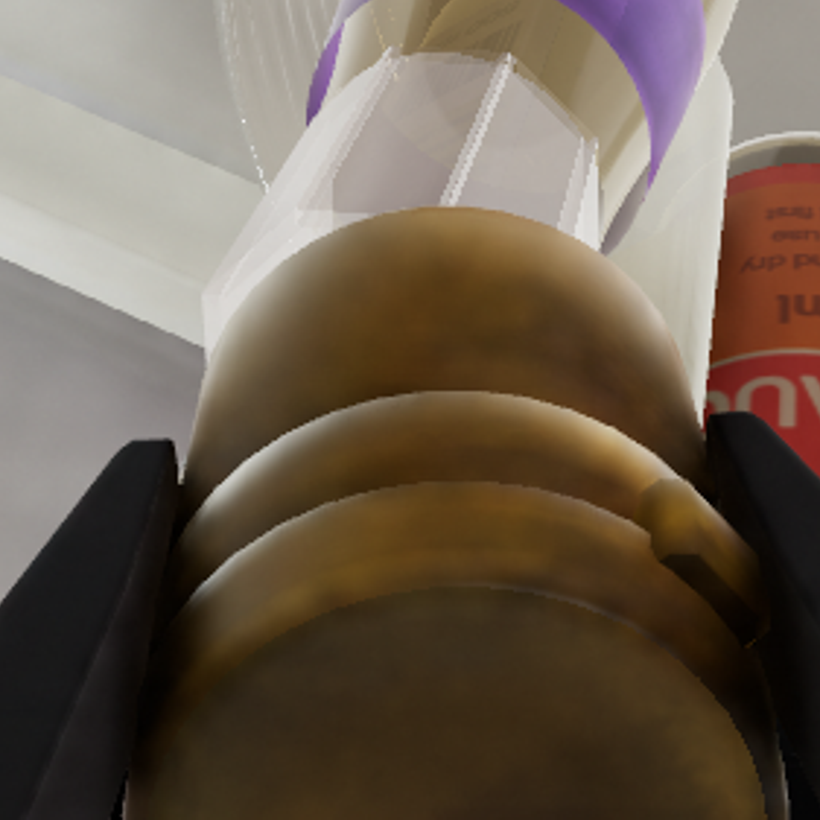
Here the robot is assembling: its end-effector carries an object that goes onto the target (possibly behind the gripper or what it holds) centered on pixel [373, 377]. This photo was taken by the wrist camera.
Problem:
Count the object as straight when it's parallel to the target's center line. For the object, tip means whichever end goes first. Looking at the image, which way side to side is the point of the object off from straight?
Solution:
Left
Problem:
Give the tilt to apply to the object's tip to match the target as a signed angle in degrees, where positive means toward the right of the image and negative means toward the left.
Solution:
+13°
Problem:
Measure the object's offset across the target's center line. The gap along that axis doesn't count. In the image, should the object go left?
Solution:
Yes
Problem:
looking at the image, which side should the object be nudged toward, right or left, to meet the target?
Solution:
left
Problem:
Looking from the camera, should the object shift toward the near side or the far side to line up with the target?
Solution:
Far side
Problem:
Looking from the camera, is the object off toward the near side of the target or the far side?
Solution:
Near side
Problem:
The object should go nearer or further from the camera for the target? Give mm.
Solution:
Further, 5 mm.
